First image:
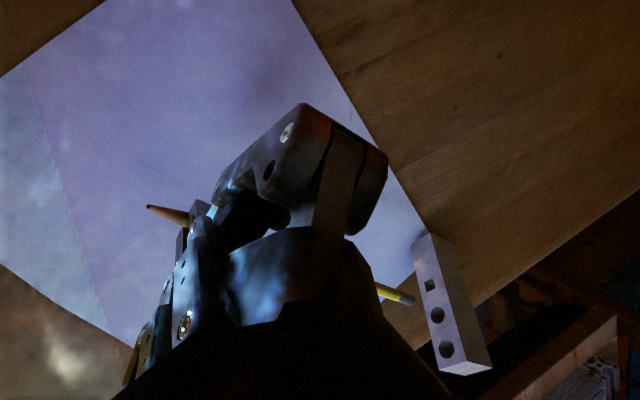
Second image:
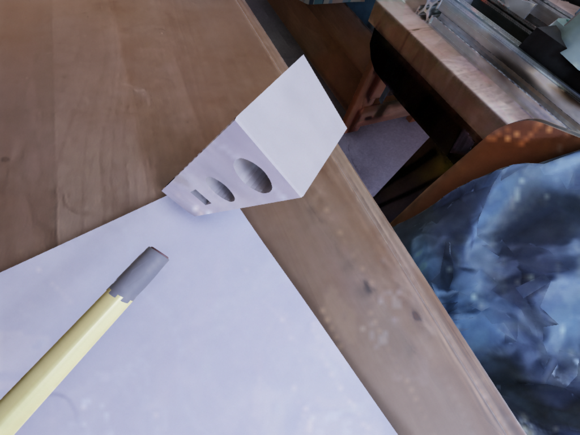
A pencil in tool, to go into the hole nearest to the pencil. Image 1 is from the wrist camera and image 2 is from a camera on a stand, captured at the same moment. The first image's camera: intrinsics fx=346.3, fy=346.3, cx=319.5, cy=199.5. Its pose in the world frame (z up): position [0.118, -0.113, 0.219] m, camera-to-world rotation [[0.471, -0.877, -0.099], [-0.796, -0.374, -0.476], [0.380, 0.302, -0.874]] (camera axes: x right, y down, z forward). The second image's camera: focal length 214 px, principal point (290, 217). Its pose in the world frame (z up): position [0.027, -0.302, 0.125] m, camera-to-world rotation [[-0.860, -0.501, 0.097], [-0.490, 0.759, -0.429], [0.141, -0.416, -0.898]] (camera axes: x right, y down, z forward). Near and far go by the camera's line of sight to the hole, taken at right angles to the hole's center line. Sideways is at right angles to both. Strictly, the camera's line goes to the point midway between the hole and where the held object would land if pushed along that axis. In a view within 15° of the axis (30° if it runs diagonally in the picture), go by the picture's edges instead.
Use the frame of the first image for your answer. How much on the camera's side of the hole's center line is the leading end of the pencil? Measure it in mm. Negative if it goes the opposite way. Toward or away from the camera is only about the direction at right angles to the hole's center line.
-2.2

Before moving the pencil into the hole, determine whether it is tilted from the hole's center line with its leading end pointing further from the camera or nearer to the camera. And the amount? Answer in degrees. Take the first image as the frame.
1° further

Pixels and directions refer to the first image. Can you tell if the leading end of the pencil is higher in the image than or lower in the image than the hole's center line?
Higher

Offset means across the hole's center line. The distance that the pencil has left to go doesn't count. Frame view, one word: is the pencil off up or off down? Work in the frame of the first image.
up

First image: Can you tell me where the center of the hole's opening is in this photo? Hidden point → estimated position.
(437, 315)

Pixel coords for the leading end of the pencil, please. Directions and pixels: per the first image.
(411, 300)

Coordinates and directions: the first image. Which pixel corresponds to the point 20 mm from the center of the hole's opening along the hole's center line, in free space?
(419, 308)

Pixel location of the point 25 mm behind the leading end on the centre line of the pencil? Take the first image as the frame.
(386, 291)

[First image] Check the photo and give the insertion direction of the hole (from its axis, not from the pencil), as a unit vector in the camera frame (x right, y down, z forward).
[0.80, 0.37, 0.48]

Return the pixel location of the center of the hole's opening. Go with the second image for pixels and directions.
(220, 189)

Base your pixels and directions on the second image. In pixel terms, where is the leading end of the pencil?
(160, 252)

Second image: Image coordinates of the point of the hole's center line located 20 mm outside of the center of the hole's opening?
(179, 235)

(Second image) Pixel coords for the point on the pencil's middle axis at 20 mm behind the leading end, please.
(104, 312)

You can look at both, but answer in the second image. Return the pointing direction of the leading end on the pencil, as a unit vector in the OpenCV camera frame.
[0.50, -0.75, 0.44]

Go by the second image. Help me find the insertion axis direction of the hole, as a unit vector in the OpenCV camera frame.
[0.49, -0.76, 0.43]

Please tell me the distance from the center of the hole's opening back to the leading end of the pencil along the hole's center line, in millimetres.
26.8

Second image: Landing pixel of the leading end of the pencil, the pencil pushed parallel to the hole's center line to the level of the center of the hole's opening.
(215, 191)

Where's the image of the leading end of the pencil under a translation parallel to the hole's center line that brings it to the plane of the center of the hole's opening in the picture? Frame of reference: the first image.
(436, 309)
